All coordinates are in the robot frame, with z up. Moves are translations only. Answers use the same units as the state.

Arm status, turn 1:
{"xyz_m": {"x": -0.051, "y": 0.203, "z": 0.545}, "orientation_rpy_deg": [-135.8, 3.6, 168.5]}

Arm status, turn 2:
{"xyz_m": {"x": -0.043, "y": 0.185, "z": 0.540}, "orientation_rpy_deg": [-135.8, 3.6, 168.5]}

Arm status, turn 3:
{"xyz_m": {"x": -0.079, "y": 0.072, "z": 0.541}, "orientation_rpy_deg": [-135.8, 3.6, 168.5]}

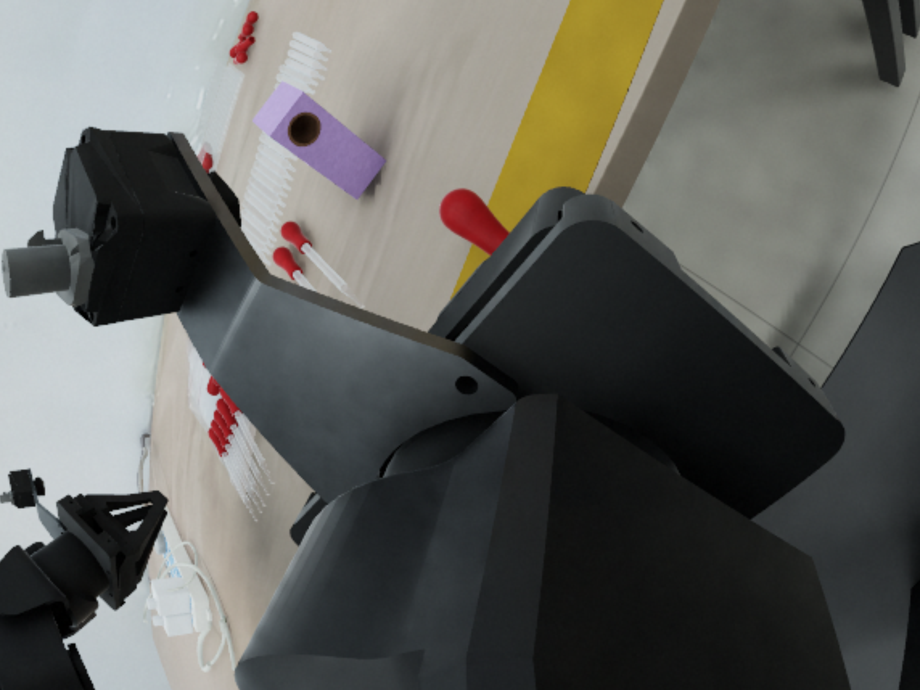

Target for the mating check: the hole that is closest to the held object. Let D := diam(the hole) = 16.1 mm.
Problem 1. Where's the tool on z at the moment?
0.541 m

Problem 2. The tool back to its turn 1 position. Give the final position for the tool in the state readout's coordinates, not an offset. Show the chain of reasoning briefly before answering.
Now at {"x": -0.079, "y": 0.072, "z": 0.541}
Move by {"x": 0.028, "y": 0.131, "z": 0.004}
x: -0.079 + 0.028 = -0.051
y: 0.072 + 0.131 = 0.203
z: 0.541 + 0.004 = 0.545
Answer: {"x": -0.051, "y": 0.203, "z": 0.545}
